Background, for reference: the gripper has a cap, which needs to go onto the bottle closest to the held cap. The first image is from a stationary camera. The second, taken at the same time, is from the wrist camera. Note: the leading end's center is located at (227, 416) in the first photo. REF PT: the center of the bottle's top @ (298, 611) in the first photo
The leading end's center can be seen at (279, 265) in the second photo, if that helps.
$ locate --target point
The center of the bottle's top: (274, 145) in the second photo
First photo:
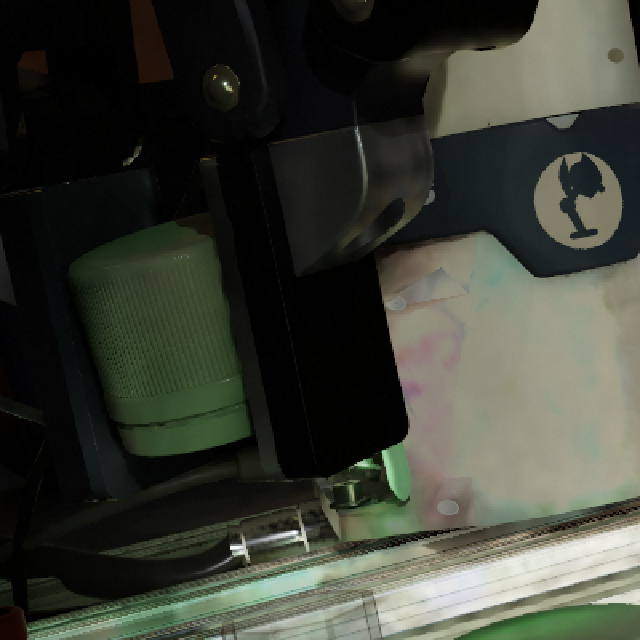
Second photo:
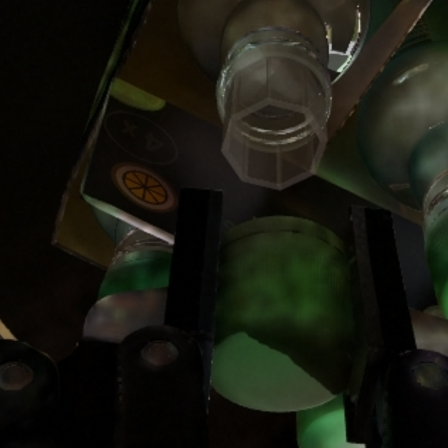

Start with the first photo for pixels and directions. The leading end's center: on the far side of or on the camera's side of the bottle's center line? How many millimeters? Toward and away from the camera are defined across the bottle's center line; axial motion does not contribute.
Camera's side, 8.3 mm
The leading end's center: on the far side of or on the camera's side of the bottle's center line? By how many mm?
Camera's side, 8.3 mm
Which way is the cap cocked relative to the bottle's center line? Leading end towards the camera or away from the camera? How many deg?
Away, 9 degrees
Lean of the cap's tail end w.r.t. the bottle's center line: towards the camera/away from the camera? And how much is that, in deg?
Towards, 9 degrees
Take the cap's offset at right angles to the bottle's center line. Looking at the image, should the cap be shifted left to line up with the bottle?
No
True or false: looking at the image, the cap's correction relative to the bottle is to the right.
True
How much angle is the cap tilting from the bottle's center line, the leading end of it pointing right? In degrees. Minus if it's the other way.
6
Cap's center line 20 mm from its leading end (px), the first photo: (177, 258)
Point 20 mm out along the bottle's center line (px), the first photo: (267, 457)
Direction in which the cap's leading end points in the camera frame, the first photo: [0.24, 0.93, 0.27]
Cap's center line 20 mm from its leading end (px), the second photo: (279, 356)
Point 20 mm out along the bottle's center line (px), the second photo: (274, 201)
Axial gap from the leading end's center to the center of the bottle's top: 26.8 mm
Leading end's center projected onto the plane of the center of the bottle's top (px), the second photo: (279, 184)
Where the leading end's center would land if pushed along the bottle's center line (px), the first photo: (270, 631)
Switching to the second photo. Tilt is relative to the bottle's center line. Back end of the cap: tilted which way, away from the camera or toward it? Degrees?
Away from the camera, 10°
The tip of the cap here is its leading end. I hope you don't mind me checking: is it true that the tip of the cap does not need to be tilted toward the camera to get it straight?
Yes
